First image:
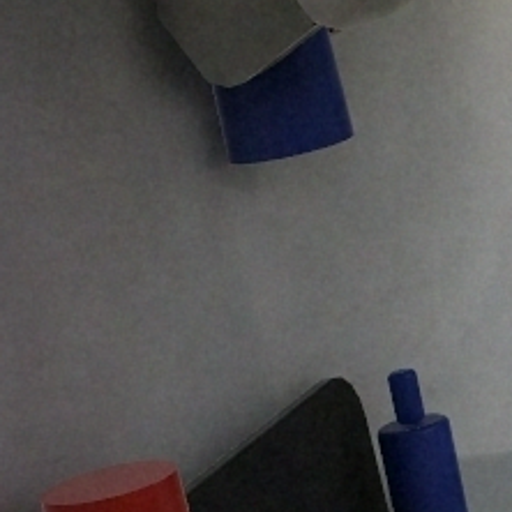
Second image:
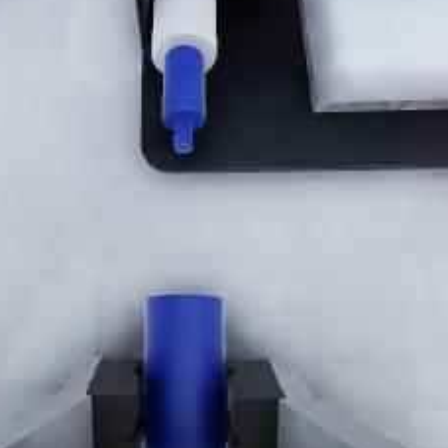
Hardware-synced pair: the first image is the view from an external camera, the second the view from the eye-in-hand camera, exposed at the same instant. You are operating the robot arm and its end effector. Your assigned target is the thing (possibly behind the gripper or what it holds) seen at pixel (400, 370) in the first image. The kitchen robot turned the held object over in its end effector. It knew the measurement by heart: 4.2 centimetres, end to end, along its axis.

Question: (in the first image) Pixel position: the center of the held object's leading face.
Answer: (291, 147)

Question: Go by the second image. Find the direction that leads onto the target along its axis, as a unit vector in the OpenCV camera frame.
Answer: [0.01, -0.95, 0.30]

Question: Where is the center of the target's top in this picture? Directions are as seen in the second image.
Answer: (183, 150)

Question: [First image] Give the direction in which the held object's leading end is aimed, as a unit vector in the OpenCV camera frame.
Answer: [0.21, 0.95, 0.22]

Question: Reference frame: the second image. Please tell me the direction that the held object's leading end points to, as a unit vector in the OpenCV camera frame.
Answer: [0.01, -0.95, 0.31]

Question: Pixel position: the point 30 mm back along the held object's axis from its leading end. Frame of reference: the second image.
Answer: (184, 440)

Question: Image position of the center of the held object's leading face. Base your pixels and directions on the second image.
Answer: (184, 299)

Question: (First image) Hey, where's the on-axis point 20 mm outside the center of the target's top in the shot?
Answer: (369, 240)

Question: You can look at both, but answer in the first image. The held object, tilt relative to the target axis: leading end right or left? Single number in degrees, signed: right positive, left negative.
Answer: 0

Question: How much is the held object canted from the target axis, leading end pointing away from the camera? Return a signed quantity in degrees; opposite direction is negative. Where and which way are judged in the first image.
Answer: 0

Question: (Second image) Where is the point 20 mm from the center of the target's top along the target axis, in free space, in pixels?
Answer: (183, 227)

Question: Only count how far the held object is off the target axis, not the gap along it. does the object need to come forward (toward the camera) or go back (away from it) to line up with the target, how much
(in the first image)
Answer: forward, 3.3 mm

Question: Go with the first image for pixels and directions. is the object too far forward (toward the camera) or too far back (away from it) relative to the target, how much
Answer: too far back, 3.3 mm

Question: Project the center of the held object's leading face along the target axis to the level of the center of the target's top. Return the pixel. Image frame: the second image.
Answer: (183, 165)

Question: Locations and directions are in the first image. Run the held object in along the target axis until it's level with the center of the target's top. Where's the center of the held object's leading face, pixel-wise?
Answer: (347, 378)

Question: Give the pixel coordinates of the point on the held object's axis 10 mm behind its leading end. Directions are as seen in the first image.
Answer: (276, 81)

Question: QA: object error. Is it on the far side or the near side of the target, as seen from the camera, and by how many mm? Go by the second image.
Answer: Far side, 8.6 mm

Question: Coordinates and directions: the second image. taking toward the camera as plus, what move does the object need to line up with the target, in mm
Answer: +8.6 mm
